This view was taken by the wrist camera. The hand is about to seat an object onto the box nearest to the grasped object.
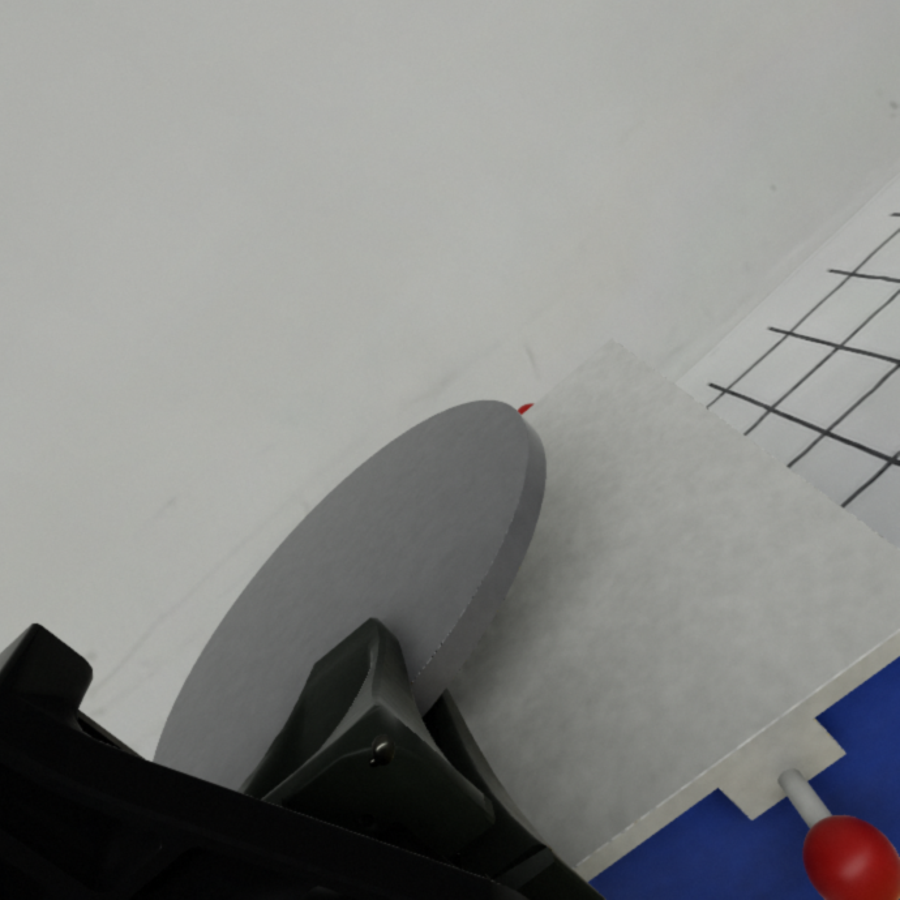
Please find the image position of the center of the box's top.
(497, 598)

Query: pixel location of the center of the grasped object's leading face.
(347, 602)

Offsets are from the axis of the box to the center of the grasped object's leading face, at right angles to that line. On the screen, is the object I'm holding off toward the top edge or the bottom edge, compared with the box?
bottom

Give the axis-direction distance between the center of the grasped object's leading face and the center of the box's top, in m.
0.0383 m

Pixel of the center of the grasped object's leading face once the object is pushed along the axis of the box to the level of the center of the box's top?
(431, 676)

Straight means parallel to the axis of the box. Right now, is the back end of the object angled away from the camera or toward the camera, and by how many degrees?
Away from the camera, 4 degrees

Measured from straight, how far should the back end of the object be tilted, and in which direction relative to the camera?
4°, toward the camera

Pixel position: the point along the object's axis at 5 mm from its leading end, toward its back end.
(335, 591)

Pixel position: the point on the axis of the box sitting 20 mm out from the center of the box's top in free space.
(456, 560)

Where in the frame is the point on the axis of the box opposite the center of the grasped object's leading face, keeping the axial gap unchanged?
(417, 522)
